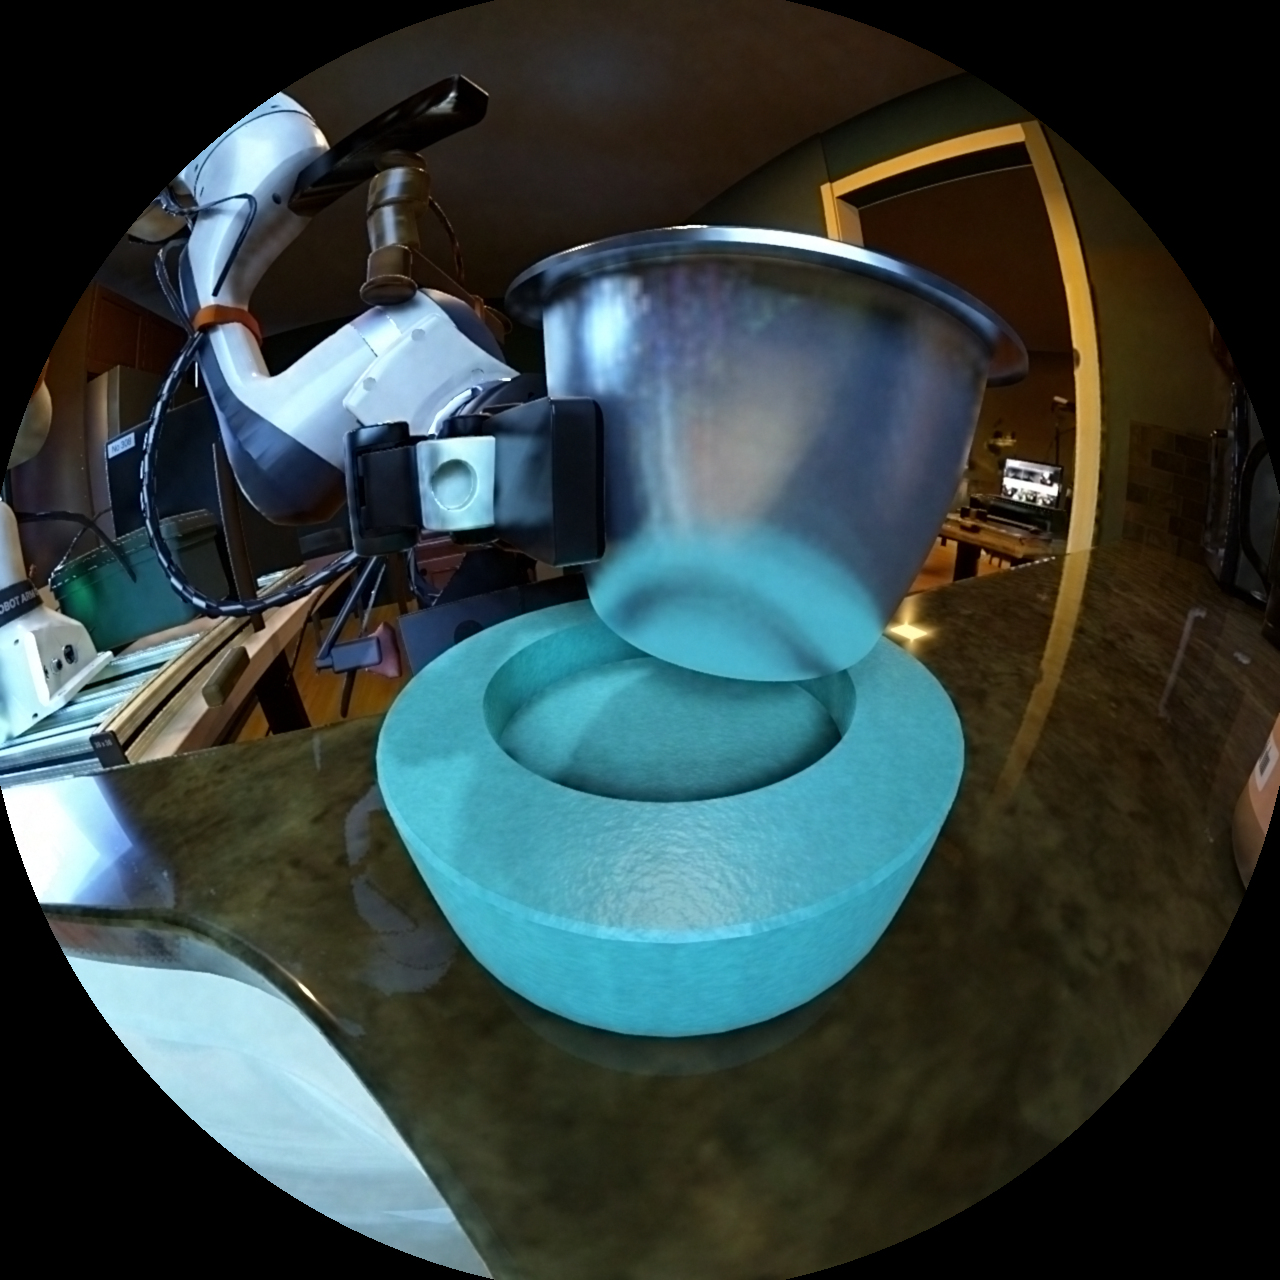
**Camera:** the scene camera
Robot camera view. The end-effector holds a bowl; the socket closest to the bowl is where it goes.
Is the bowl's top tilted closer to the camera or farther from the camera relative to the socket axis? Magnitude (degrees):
6° closer
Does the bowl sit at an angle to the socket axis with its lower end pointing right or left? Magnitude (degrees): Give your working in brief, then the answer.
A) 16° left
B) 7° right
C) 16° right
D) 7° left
Lower end at [734, 607]
50 mm back along its center line: [764, 361]
If it were straight, that would be at [731, 363]
The difference has a component of 30.6 px right
At about 5.3 px/mm, that's 30.6 / 5.3 = 5.8 mm
Its top leans asin(5.8 / 50) = 7° that way, so its lower end points left
=> D
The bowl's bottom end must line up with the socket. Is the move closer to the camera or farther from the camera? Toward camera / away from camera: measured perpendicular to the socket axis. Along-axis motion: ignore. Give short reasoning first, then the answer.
Lower end at [734, 607], socket at [668, 673]
Gap along the axis ≈ 6.6 mm
Pushed straight in, it lands at [733, 636]
Its miss has a component of 37.4 px farther from the camera
Scale that way ≈ 2.12 px/mm
Offset = 37.4 / 2.12 = 17.6 mm
=> closer
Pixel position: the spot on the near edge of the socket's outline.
[646, 802]
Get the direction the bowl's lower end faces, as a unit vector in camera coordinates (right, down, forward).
[-0.05, 0.87, 0.49]
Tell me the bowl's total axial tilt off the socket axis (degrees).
9
